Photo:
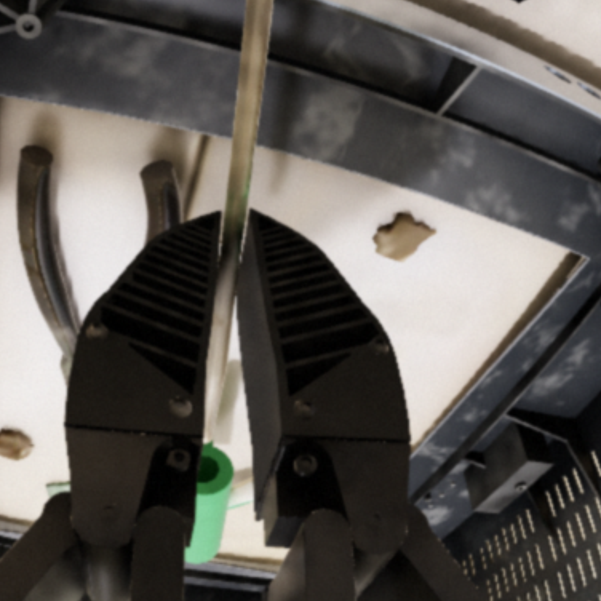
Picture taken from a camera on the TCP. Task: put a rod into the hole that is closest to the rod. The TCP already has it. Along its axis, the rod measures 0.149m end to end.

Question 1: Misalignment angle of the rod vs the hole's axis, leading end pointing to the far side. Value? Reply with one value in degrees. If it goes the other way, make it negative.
1
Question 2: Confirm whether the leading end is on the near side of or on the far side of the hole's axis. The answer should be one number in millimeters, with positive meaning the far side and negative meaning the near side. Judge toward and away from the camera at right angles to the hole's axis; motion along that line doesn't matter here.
-4.2
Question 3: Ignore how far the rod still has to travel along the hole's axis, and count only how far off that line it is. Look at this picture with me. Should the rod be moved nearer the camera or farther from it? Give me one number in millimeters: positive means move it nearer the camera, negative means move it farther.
-4.2 mm
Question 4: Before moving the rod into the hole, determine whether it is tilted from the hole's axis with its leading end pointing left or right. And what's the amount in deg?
Left, 1 degree
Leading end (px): (205, 438)
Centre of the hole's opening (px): (203, 469)
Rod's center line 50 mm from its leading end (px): (220, 333)
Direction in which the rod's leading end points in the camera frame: [-0.04, 0.71, 0.70]
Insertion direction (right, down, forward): [-0.02, 0.73, 0.68]
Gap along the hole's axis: 25.7 mm
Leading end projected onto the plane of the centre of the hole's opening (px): (201, 478)
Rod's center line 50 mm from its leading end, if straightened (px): (216, 329)
